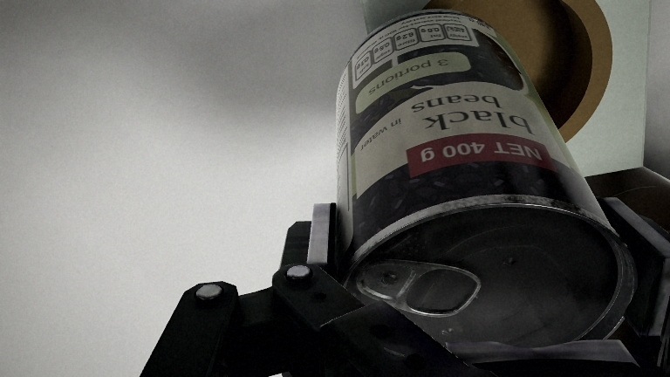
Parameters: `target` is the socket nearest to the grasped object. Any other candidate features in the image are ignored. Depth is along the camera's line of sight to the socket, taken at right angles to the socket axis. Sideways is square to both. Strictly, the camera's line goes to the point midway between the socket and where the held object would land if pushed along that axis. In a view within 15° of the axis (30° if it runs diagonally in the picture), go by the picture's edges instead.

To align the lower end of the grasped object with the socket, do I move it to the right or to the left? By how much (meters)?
right, 0.0294 m

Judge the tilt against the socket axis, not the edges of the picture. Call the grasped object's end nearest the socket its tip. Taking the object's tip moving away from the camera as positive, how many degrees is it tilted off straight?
-9°
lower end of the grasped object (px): (426, 95)
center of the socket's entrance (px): (500, 78)
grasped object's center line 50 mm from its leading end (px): (445, 172)
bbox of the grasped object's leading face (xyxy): [338, 8, 517, 165]
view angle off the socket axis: 24°
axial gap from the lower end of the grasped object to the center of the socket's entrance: 0.0159 m
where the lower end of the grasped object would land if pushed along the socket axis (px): (423, 81)
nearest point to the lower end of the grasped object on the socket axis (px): (508, 92)
